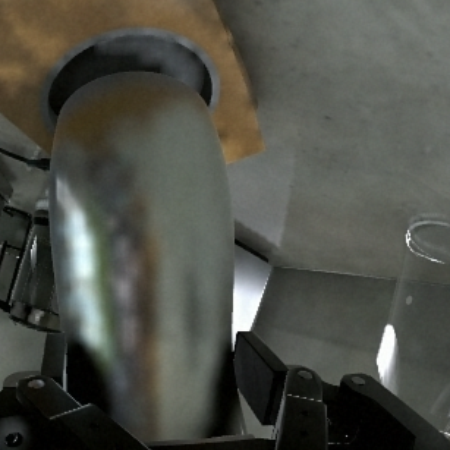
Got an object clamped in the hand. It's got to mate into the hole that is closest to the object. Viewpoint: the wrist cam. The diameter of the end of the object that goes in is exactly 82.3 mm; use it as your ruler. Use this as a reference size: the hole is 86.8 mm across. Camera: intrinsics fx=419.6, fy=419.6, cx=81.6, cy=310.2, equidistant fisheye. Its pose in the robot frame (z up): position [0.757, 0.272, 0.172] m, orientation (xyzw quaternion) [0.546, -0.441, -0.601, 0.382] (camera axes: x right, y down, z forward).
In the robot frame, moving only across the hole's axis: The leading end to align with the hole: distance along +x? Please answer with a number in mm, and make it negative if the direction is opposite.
+7.7
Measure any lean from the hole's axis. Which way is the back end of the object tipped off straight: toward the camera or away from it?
The back end is tipped away from the camera.
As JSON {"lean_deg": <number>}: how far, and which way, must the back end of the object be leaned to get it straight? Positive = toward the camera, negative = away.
{"lean_deg": 3}
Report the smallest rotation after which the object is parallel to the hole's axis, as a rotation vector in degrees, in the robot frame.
[6, 5, 0]
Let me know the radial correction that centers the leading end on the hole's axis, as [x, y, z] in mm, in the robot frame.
[7.7, 0.7, -2.4]
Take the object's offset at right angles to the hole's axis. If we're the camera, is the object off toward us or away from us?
away from us
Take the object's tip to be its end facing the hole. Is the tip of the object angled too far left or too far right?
Too far right
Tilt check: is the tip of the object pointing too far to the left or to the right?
right
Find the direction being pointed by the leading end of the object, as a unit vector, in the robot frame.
[-0.23, 0.34, -0.91]
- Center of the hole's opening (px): (131, 102)
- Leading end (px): (133, 122)
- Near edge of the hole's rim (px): (113, 37)
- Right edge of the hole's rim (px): (212, 86)
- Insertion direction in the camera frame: [-0.10, -0.94, 0.34]
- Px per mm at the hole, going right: 1.9
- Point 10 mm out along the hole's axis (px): (135, 115)
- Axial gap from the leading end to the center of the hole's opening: 6.7 mm
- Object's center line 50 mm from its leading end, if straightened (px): (152, 197)
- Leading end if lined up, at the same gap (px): (133, 111)
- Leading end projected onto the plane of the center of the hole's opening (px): (131, 113)
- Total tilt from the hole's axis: 8°
